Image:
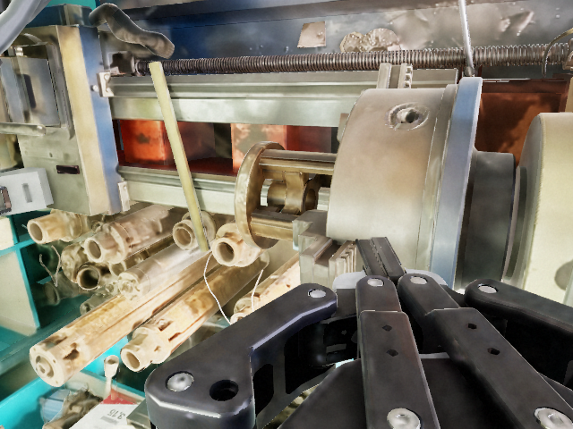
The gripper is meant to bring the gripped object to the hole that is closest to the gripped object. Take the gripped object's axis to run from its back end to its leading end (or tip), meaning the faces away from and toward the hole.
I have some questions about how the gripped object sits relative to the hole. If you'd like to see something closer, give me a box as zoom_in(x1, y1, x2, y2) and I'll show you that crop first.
zoom_in(0, 130, 100, 230)
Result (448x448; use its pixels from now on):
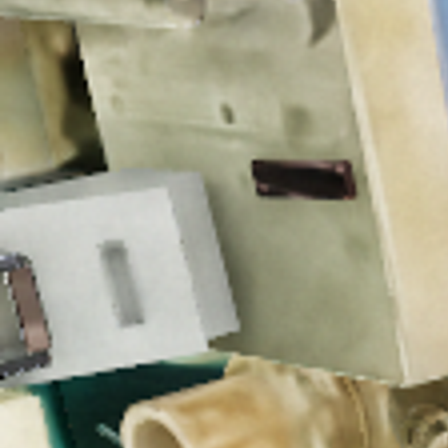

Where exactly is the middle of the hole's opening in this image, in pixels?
[26, 299]

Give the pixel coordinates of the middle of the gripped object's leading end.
[27, 305]

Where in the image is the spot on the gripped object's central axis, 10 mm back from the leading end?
[28, 309]

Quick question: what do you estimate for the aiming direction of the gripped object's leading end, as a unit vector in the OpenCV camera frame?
[-0.58, -0.20, 0.79]

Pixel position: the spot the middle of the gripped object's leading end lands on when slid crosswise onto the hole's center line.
[25, 304]

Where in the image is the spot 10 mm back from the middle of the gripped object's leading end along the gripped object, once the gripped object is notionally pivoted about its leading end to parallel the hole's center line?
[26, 309]

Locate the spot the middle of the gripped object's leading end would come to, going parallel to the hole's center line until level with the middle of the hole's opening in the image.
[27, 300]

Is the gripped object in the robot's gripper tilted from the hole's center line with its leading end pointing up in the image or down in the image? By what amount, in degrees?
Unclear from this view: probably between 10.0° up and 20.0° down. A closer look or another angle would help.

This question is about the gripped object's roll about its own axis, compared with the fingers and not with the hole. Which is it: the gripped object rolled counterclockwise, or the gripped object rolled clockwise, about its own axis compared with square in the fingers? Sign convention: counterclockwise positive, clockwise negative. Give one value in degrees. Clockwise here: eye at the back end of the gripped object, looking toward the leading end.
-0.5
